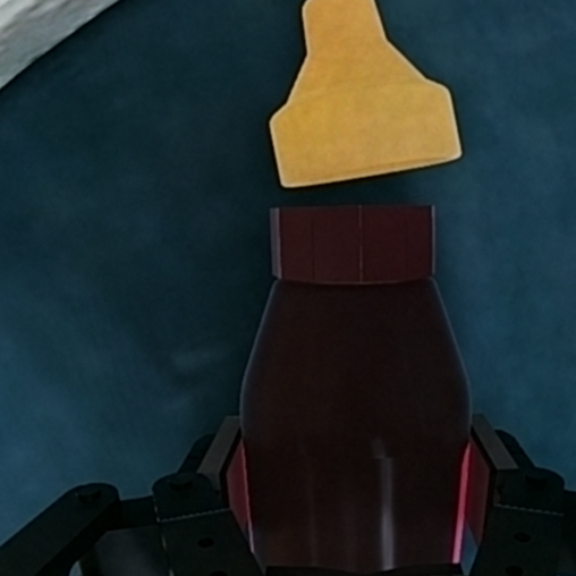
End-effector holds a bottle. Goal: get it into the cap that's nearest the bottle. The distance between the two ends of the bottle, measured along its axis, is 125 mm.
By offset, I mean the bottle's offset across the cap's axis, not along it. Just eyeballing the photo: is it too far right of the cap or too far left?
It's too far left.
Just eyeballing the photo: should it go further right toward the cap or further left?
It should go further right.
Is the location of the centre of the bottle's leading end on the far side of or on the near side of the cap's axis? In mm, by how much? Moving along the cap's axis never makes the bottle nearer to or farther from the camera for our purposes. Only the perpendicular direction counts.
Can't tell exactly from this view: probably between 16.0 mm to the near side and 3.0 mm to the far side. I'd look again from closer, or from another side.
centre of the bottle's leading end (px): (353, 205)
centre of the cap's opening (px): (371, 170)
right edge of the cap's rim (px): (451, 158)
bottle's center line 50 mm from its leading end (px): (355, 415)
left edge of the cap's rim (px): (291, 185)
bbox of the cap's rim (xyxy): [293, 157, 452, 185]
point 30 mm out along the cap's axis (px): (393, 293)
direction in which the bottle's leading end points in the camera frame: [-0.03, -0.96, -0.28]
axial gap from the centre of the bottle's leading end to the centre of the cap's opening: 7.5 mm
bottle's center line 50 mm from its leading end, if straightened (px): (388, 412)
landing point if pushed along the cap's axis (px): (346, 173)
